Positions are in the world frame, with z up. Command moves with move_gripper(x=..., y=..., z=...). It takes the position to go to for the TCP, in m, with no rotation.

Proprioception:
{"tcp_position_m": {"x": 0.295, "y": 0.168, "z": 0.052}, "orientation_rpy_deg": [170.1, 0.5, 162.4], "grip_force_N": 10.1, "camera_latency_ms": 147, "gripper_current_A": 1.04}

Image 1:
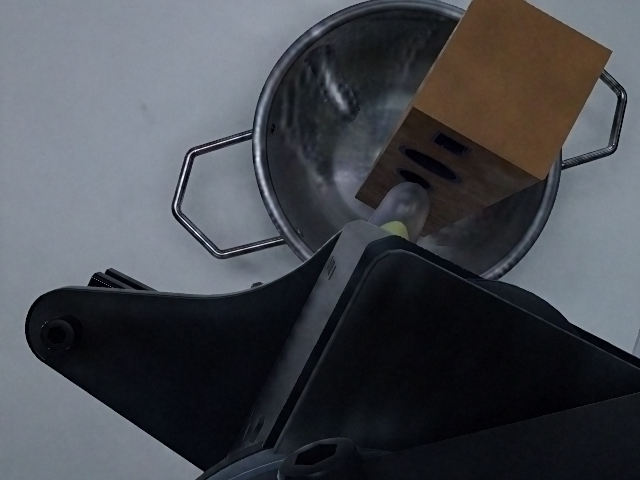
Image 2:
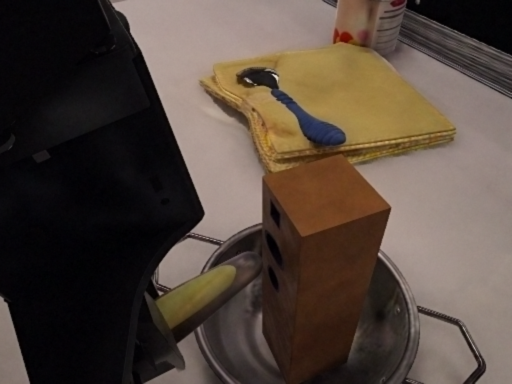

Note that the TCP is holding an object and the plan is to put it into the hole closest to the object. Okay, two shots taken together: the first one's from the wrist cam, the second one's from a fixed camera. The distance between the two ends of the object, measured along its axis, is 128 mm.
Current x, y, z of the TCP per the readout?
{"x": 0.295, "y": 0.168, "z": 0.052}

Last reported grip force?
10.1 N
